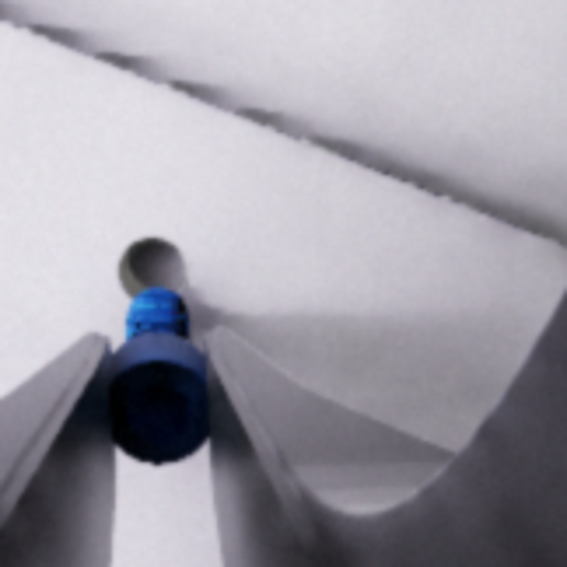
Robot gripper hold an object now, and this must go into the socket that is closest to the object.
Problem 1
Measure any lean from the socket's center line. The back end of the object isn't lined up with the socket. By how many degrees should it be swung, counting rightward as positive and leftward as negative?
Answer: -3°
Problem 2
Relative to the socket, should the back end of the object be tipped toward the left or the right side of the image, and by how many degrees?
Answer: Toward the left side, 3 degrees
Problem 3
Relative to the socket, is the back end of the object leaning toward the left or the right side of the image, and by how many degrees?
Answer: Toward the right side, 3 degrees
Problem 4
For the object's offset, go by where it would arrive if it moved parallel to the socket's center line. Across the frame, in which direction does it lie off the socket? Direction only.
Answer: right
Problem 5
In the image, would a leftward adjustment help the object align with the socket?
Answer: Yes
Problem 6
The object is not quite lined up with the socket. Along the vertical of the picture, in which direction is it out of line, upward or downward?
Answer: Downward
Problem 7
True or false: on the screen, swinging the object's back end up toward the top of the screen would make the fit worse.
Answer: False
